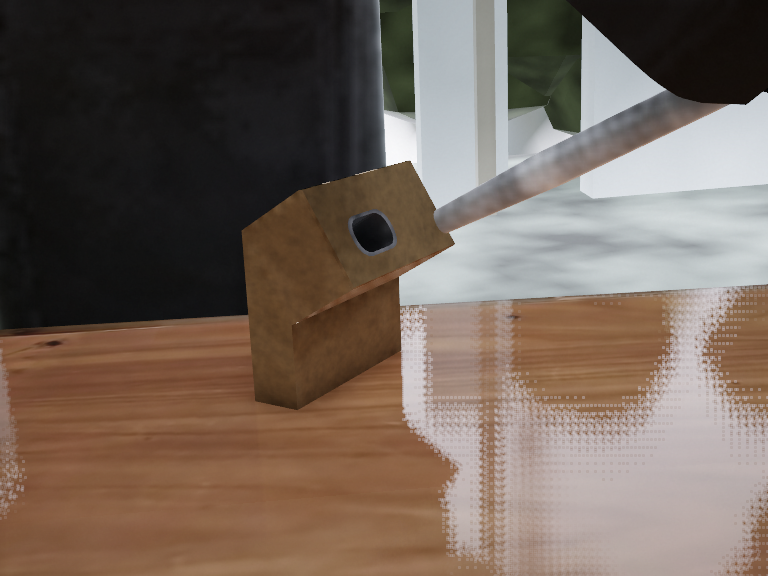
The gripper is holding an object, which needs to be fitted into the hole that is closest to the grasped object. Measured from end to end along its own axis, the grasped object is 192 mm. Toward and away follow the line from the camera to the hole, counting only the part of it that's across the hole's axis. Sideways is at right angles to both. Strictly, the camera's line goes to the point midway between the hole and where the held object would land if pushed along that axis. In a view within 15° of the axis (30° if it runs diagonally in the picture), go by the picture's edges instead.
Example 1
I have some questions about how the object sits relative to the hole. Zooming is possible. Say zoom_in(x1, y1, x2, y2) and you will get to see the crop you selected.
zoom_in(300, 70, 630, 400)
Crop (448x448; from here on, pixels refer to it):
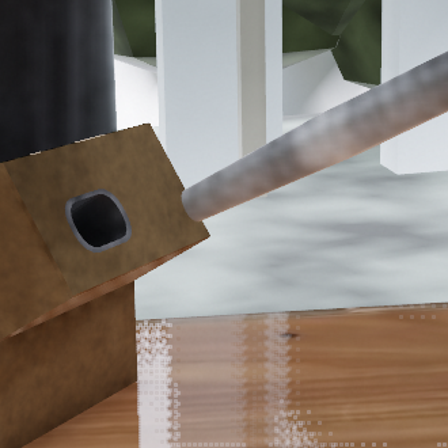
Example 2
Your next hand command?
Swing the object's rear end 4.1° toward the top of the picture and 5.1° to the far side, pivoting on its leading end. Move the object 6.4 mm toward the top of the picture and 5.1 mm to the near side. Then slide it straight in.
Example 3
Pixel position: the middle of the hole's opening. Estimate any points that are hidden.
x=99, y=220
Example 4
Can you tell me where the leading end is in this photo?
x=198, y=202
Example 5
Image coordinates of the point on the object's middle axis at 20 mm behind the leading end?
x=290, y=158
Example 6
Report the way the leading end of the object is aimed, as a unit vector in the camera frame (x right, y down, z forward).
[-0.69, 0.31, 0.65]
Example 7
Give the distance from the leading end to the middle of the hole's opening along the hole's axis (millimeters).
16.0
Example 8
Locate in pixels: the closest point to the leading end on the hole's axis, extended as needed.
x=165, y=178
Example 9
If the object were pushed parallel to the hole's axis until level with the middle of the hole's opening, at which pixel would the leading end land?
x=132, y=242
